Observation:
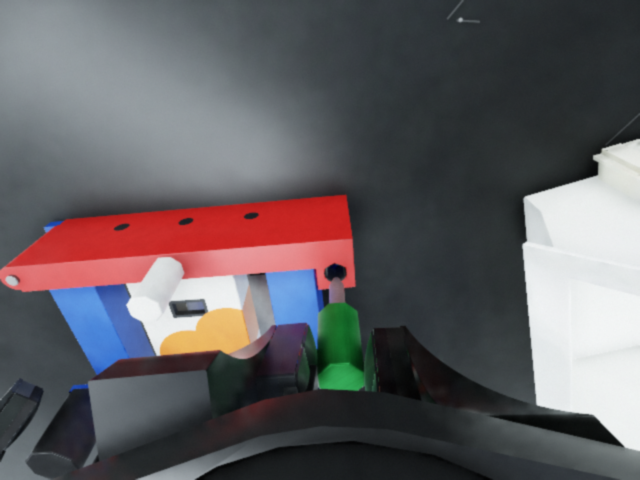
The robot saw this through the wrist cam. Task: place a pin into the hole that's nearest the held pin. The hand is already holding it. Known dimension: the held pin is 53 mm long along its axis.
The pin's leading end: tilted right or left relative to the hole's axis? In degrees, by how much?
0 degrees
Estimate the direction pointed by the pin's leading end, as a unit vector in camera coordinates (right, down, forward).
[0.01, -0.47, 0.88]
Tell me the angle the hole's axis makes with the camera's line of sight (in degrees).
36
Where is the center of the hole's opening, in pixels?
(335, 273)
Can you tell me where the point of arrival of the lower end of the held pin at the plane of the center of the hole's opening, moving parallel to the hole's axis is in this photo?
(336, 276)
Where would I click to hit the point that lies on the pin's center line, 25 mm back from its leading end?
(338, 319)
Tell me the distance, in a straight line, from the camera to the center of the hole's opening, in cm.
16.1 cm
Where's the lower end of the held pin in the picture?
(336, 279)
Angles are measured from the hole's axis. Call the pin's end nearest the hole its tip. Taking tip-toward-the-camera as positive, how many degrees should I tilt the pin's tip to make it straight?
3 degrees
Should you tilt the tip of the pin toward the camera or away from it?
toward
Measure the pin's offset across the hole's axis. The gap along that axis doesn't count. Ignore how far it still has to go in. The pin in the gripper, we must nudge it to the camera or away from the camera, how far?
To the camera, 1.7 mm.
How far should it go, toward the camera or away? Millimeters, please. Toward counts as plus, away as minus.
+1.7 mm
